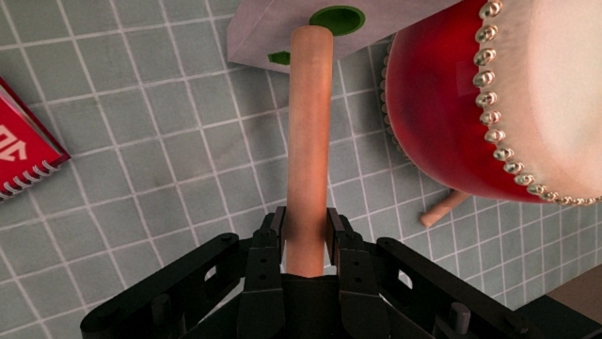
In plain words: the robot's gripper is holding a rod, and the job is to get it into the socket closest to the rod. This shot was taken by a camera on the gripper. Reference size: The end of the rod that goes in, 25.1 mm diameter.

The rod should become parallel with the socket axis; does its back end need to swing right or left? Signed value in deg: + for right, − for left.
+1
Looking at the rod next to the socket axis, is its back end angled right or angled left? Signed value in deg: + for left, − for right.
+1
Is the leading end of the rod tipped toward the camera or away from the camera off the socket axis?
Toward
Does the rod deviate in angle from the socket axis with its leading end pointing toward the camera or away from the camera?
Toward
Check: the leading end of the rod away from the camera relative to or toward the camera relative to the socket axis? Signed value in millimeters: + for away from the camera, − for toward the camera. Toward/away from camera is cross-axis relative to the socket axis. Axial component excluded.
-2.6
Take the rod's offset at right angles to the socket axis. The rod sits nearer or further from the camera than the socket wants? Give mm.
Nearer, 2.6 mm.
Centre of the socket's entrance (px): (336, 22)
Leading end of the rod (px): (312, 32)
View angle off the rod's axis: 70°
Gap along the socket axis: 6.2 mm
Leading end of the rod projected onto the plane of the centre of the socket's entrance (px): (312, 21)
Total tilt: 5°
